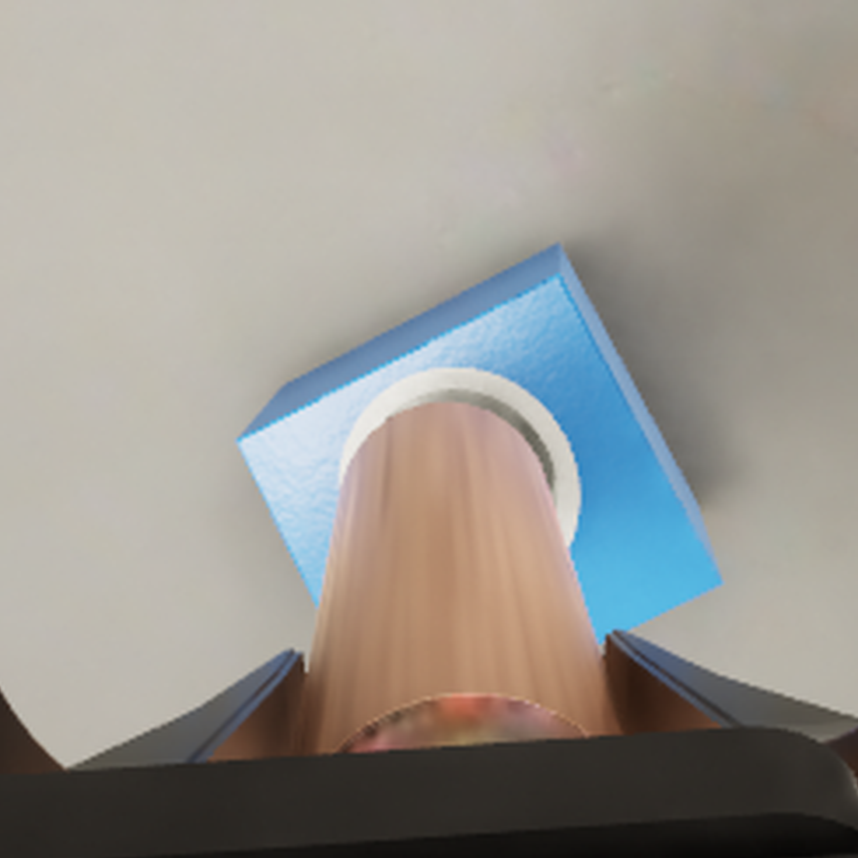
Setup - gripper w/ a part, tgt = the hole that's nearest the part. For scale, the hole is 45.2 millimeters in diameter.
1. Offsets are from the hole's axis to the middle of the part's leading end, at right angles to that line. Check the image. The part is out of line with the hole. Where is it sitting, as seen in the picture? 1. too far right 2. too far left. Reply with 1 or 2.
2
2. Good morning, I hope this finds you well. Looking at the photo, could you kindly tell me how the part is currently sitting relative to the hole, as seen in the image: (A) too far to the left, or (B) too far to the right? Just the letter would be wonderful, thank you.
A
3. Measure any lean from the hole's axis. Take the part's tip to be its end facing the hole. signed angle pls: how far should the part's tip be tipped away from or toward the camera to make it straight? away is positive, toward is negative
-1.9°
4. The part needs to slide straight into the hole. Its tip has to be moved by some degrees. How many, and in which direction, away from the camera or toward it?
1.9 degrees, toward the camera.
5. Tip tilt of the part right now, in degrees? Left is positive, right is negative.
+7.8°
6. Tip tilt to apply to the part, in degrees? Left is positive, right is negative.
-7.8°
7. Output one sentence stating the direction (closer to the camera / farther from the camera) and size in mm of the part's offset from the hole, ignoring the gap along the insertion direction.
The part is 3.7 mm closer to the camera.
